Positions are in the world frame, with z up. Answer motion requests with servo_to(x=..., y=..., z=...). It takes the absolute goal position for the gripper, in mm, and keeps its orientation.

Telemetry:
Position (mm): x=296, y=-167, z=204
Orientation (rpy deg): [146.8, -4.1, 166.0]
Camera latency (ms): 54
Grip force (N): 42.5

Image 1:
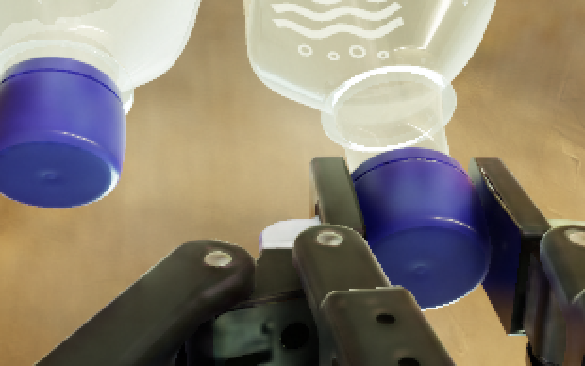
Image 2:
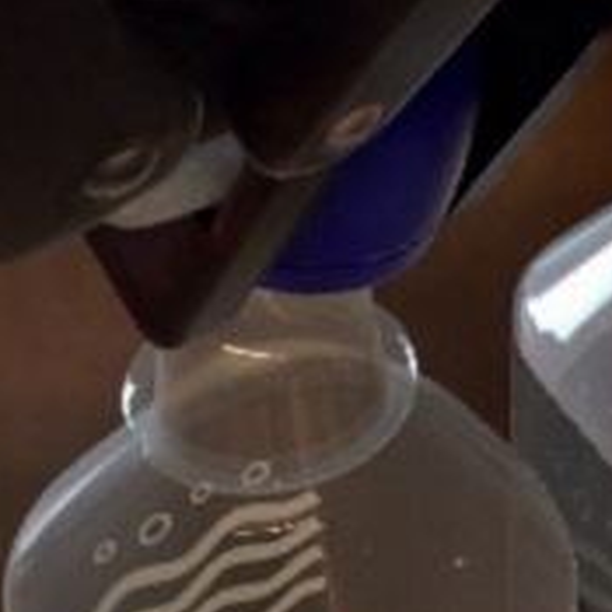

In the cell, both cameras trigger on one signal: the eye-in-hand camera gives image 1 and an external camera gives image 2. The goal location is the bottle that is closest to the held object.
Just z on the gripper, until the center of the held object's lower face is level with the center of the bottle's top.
servo_to(x=296, y=-167, z=195)
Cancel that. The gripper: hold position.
servo_to(x=296, y=-167, z=204)
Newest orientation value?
[146.8, -4.1, 166.0]
